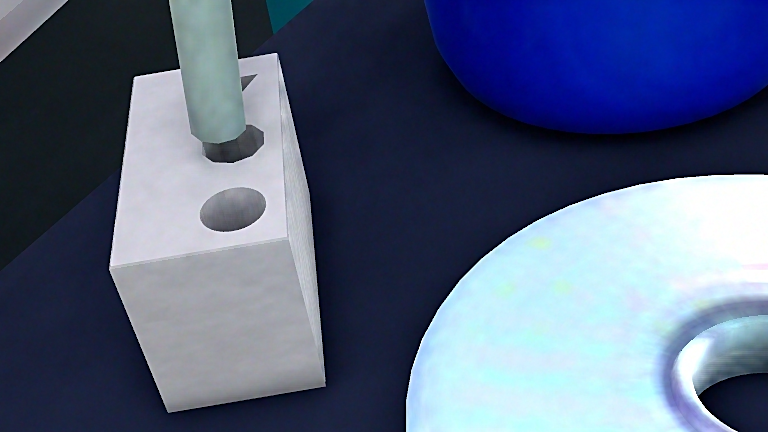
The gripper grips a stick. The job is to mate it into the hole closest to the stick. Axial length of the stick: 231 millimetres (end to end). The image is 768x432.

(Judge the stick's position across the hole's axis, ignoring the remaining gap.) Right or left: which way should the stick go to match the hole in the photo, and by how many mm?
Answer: Right, 2 mm

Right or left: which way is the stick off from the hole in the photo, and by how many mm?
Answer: Left, 2 mm

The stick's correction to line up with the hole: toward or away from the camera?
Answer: Away

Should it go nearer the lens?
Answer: No

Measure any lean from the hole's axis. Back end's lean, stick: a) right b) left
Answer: a

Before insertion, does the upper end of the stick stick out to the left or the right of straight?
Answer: right
